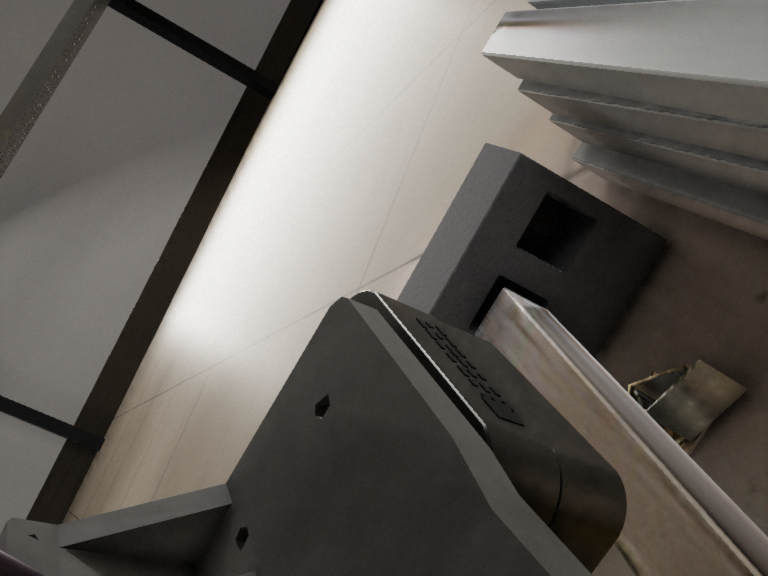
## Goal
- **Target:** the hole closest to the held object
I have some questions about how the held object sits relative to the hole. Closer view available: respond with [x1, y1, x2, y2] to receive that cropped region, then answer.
[440, 220, 640, 420]
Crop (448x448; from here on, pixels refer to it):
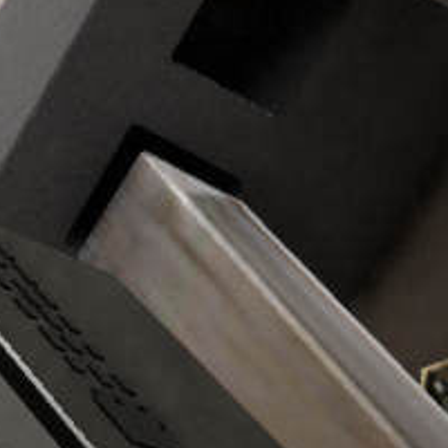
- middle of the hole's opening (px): (154, 212)
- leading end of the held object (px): (161, 230)
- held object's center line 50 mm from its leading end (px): (256, 348)
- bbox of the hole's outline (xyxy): [62, 121, 245, 300]
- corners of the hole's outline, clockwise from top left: (132, 121), (245, 181), (174, 300), (62, 243)
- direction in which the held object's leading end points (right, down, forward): [-0.14, -0.32, 0.94]
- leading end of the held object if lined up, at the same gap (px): (168, 224)
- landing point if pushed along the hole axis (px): (147, 218)

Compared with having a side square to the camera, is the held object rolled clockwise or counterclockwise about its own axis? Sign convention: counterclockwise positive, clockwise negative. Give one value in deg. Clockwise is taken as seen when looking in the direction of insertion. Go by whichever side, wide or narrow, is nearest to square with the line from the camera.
21.5

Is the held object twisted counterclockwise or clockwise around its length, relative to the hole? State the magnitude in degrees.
counterclockwise, 0.1°

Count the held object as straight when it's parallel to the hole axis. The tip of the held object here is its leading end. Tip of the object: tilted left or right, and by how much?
Right by 2.4°

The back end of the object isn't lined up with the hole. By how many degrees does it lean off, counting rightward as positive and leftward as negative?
-2.4°

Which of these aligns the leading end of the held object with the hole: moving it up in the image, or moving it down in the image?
up

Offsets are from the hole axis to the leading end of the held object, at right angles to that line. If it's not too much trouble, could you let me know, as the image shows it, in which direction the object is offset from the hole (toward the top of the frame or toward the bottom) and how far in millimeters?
Toward the bottom of the frame, 1.1 mm

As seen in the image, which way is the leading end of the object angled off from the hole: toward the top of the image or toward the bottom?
top

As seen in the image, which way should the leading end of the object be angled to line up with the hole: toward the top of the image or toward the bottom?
bottom
